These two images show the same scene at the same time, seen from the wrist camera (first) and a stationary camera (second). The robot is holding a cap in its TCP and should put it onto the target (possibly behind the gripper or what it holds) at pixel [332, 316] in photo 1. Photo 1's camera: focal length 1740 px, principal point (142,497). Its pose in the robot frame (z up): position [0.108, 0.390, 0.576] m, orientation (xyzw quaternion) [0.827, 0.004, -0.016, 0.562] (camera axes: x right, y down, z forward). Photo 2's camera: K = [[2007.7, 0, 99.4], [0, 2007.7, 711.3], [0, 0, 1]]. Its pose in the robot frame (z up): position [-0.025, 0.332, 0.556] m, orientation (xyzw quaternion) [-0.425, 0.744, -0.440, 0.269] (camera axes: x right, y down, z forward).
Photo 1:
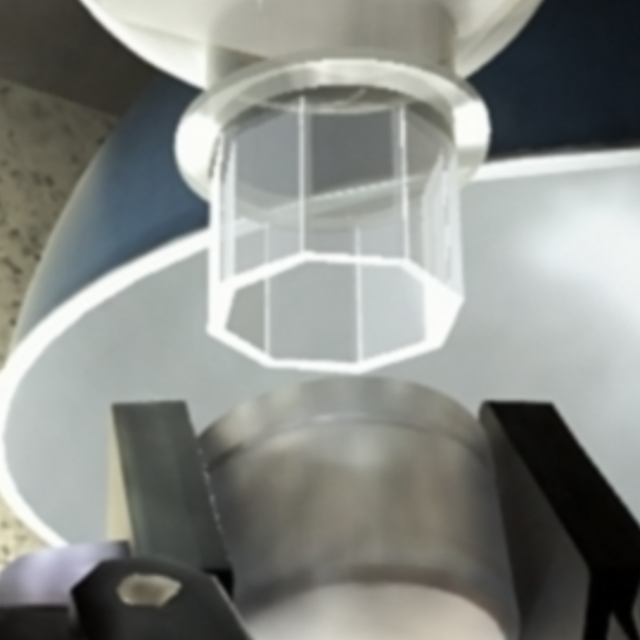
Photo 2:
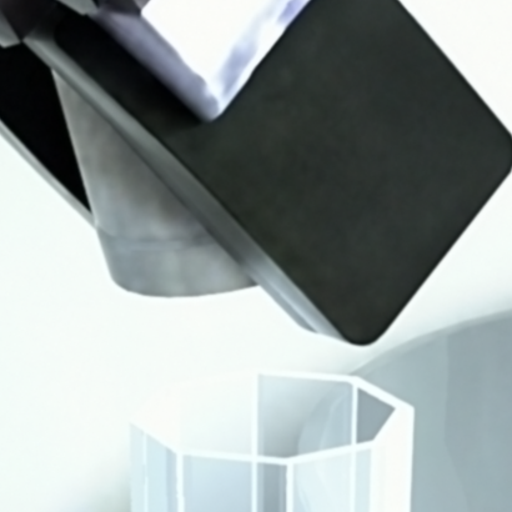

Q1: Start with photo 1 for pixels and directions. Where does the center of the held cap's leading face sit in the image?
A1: (330,481)

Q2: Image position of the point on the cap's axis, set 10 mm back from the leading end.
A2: (343,563)

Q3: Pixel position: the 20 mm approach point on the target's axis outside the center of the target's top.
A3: (334,497)

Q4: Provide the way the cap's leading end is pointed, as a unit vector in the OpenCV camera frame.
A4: [-0.05, -0.78, 0.62]

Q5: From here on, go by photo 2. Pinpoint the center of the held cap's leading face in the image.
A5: (277,218)

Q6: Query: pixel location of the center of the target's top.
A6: (271,412)

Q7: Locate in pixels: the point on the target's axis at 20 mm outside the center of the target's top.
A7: (275,197)

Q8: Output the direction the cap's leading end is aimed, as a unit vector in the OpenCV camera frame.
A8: [0.32, 0.80, 0.51]

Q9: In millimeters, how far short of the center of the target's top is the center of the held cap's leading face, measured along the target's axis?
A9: 18.2 mm

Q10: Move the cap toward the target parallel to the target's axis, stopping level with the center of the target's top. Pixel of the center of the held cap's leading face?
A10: (274,413)

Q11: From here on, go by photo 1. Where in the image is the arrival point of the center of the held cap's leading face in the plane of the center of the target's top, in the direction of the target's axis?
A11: (329,316)

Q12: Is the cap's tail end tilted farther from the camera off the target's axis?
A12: no

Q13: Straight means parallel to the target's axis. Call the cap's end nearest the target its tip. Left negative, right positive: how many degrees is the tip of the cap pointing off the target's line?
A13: -6°

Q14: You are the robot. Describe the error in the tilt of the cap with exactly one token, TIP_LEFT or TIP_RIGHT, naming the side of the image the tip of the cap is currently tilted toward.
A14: TIP_LEFT

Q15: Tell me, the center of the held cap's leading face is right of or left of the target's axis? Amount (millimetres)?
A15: 0.3 mm left

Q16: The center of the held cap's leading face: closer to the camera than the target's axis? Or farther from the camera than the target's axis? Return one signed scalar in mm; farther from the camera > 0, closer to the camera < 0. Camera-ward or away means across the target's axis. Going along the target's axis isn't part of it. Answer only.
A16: +0.1
